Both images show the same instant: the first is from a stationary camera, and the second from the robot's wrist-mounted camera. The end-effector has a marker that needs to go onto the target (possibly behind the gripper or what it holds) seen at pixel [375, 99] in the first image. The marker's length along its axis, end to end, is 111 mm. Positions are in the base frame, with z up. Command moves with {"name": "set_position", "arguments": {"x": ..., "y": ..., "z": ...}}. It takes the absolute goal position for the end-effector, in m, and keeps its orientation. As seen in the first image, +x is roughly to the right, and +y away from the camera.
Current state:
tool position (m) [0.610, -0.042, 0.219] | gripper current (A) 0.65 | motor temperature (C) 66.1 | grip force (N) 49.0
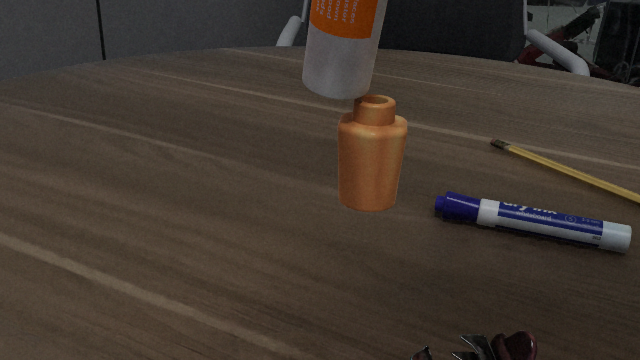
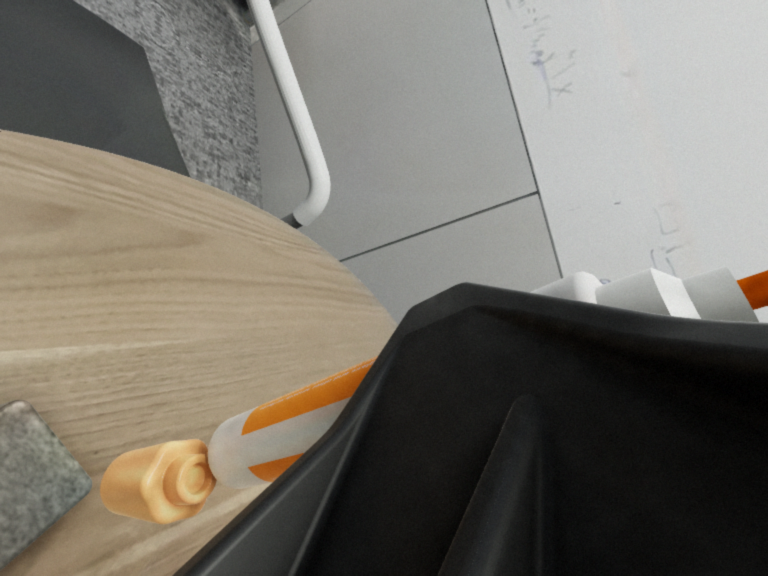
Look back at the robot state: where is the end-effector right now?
[0.610, -0.042, 0.219]
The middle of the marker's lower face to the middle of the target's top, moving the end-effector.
{"name": "set_position", "arguments": {"x": 0.620, "y": -0.044, "z": 0.216}}
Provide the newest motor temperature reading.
66.1 C
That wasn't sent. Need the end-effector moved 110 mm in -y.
{"name": "set_position", "arguments": {"x": 0.610, "y": -0.152, "z": 0.219}}
